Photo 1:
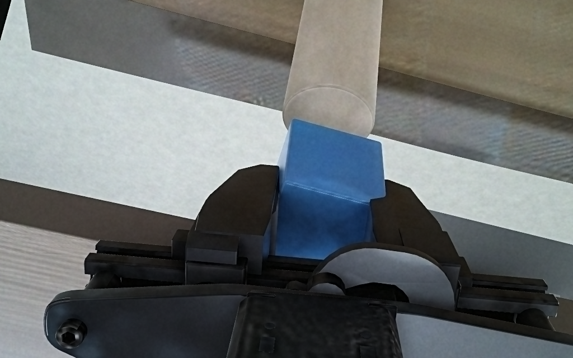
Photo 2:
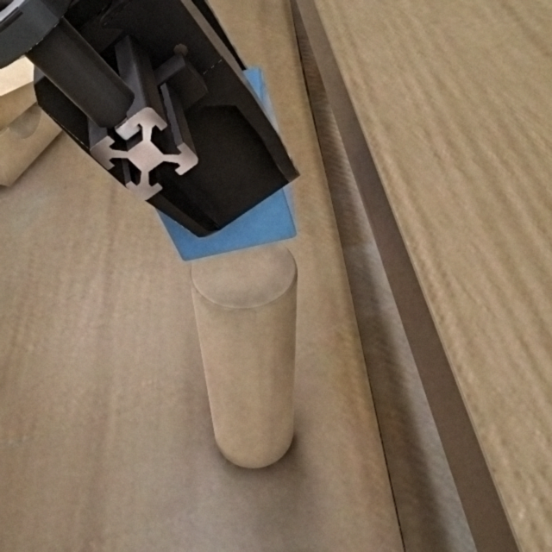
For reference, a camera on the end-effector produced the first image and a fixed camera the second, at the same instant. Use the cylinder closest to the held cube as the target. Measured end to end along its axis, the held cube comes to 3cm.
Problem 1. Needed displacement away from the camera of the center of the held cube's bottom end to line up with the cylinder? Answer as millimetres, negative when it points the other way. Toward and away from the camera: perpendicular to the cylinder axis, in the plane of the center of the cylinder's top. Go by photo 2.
-0.5
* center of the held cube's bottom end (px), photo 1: (323,167)
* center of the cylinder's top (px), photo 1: (327,120)
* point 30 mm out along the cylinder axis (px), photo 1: (317,194)
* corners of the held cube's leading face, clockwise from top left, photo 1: (292,116), (382,141), (350,212), (267,191)
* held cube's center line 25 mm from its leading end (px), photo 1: (320,222)
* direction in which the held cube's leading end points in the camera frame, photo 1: [0.08, -0.60, 0.79]
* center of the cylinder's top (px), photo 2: (243,268)
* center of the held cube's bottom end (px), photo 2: (238,212)
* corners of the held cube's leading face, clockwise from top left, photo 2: (187,191), (290,166), (298,238), (182,263)
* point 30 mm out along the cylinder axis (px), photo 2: (237,181)
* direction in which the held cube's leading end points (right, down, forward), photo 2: [0.25, 0.65, 0.72]
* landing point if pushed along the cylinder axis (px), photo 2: (242,266)
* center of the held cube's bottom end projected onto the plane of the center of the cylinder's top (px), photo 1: (329,120)
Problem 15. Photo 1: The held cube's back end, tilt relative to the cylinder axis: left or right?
right
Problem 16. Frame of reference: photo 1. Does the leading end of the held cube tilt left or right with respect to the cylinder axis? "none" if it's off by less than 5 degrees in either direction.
none
